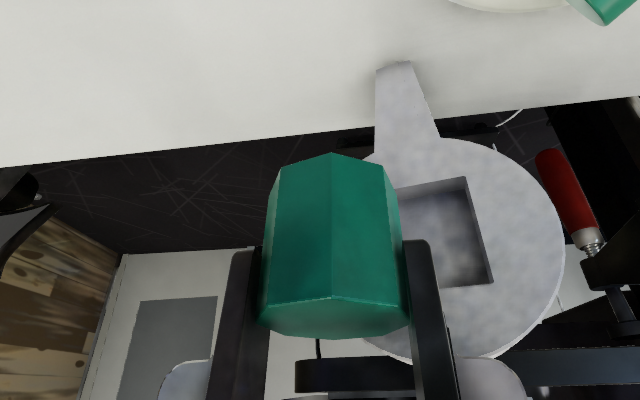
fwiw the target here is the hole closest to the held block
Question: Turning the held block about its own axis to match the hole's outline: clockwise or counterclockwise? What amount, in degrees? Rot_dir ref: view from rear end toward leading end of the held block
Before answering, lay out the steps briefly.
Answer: Across its leading end, its midline runs from (329, 278) to (382, 269)
Matched to the hole, that would run from (329, 277) to (382, 269)
So it's rolled about 0°
=> 0°
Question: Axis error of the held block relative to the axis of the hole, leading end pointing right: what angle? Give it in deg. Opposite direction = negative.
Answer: 3
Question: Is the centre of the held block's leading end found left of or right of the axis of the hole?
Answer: Left
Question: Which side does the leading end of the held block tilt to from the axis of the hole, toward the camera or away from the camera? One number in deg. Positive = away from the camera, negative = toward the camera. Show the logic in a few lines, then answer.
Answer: Leading end at (355, 274)
30 mm back along its center line: (315, 234)
If it were straight, that would be at (324, 241)
The difference has a component of 10.8 px away from the camera
At about 3.41 px/mm, that's 10.8 / 3.41 = 3.2 mm
Its rear end leans asin(3.2 / 30) = 6° that way, so its leading end points toward the camera
=> -6
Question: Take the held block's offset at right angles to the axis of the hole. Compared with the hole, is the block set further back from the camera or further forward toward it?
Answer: Further forward
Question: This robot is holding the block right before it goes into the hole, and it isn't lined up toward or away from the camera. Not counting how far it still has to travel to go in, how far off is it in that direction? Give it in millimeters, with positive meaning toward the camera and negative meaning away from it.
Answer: +10.0 mm
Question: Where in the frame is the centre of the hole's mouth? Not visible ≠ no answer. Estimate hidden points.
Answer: (422, 233)
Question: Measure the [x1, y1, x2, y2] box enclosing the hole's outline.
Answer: [365, 175, 494, 295]
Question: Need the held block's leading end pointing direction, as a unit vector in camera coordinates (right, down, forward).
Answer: [0.42, 0.51, 0.75]
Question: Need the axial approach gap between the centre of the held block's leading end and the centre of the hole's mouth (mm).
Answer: 17.9
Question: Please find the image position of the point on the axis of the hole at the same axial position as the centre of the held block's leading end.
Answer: (417, 213)
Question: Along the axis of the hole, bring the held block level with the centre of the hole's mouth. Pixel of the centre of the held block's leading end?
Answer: (367, 287)
